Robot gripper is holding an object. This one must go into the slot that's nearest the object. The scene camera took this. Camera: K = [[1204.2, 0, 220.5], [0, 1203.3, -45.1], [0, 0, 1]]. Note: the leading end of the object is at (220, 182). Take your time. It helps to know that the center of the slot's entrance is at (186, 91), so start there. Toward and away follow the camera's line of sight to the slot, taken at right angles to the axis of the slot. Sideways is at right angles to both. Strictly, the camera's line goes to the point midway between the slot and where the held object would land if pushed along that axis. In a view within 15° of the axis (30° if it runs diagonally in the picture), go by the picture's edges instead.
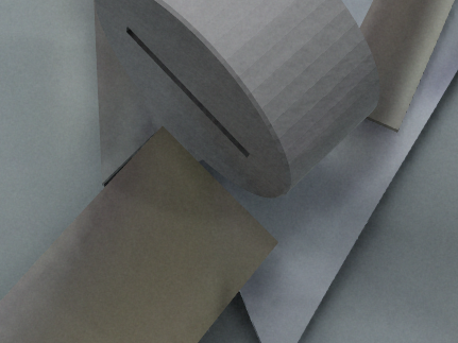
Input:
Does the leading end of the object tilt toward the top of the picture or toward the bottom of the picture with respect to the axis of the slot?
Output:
up

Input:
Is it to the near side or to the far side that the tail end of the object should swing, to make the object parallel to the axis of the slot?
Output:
far side

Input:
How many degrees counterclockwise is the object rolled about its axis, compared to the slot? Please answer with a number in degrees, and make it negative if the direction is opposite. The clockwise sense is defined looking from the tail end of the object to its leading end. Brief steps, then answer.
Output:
Across its leading end, its midline runs from (161, 126) to (280, 238)
Matched to the slot, that would run from (157, 131) to (285, 234)
So it's rolled about 8° clockwise
=> -8

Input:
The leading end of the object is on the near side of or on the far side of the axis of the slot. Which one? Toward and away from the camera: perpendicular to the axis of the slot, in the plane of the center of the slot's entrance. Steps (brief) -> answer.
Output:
Leading end at (220, 182), slot at (186, 91)
Gap along the axis ≈ 3.1 mm
Pushed straight in, it lands at (233, 170)
Its miss has a component of 17.1 px to the far side
Scale that way ≈ 1.71 px/mm
Offset = 17.1 / 1.71 = 10.0 mm
=> far side
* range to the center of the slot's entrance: 19.8 cm
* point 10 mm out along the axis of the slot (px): (141, 130)
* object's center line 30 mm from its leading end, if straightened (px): (85, 307)
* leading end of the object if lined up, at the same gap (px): (172, 103)
